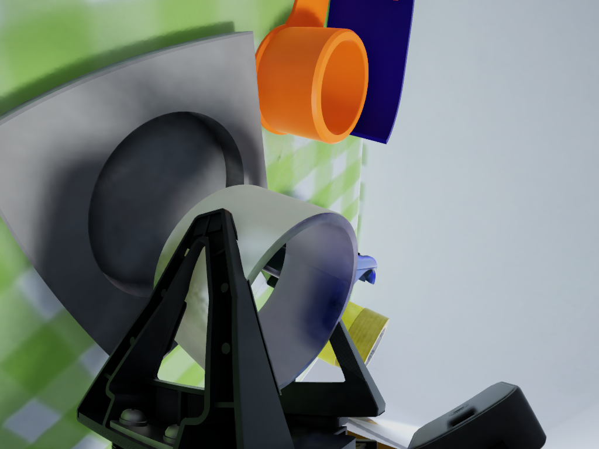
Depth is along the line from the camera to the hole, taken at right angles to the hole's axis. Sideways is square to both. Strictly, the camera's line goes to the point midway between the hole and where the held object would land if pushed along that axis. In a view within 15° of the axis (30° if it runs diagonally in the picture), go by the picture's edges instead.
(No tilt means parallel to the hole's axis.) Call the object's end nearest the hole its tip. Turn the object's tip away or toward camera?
toward

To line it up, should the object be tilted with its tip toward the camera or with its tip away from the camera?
Tilt it 8° with its tip toward the camera.

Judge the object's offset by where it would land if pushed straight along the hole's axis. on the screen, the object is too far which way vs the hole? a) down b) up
a

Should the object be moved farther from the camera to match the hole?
No

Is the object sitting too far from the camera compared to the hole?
Yes
